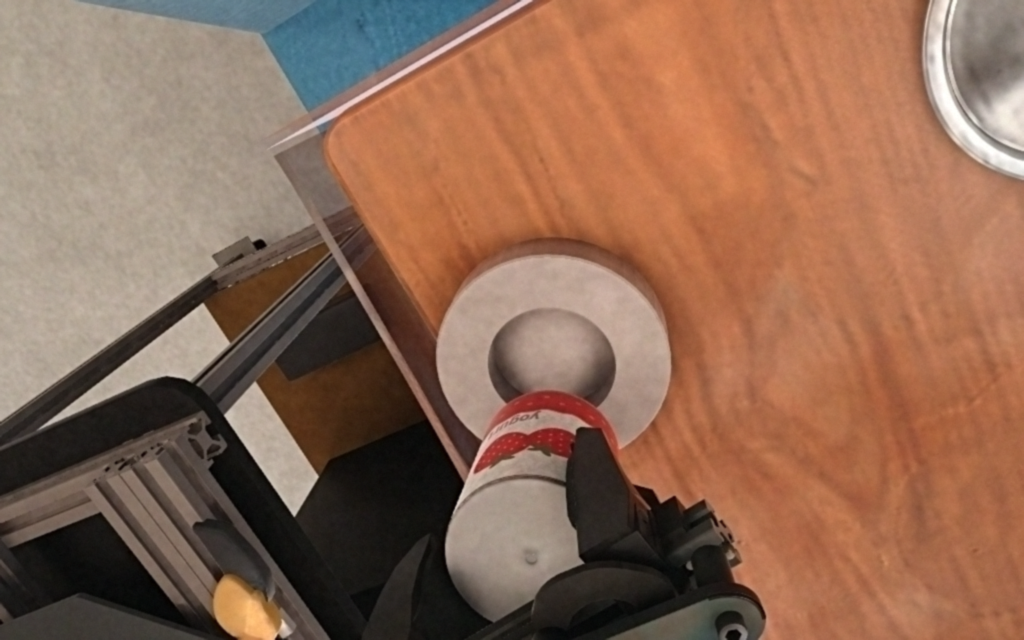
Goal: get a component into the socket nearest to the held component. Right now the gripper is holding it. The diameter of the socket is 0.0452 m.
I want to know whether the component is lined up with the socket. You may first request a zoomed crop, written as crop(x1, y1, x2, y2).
crop(230, 130, 740, 640)
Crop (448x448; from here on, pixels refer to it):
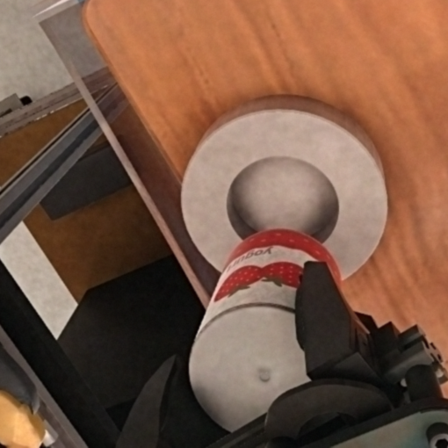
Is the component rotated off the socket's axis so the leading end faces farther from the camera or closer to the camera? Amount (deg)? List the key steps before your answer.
Leading end at [282, 283]
50 mm back along its center line: [268, 357]
If it were straight, that would be at [268, 375]
The difference has a component of 17.0 px closer to the camera
At about 2.65 px/mm, that's 17.0 / 2.65 = 6.4 mm
Its back end leans asin(6.4 / 50) = 7° that way, so its leading end points farther from the camera
=> Farther, 7°
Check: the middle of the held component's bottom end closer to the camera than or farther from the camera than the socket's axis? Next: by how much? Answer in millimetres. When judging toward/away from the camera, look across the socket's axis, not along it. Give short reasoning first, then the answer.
Leading end at [282, 283], socket at [282, 208]
Gap along the axis ≈ 31.2 mm
Pushed straight in, it lands at [288, 240]
Its miss has a component of 31.4 px farther from the camera
Scale that way ≈ 2.17 px/mm
Offset = 31.4 / 2.17 = 14.5 mm
=> Farther, 14.5 mm
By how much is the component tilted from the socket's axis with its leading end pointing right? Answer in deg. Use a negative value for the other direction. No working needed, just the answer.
1
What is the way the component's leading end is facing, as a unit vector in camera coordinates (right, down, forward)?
[0.13, -0.28, 0.95]
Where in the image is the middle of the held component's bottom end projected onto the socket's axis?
[275, 247]
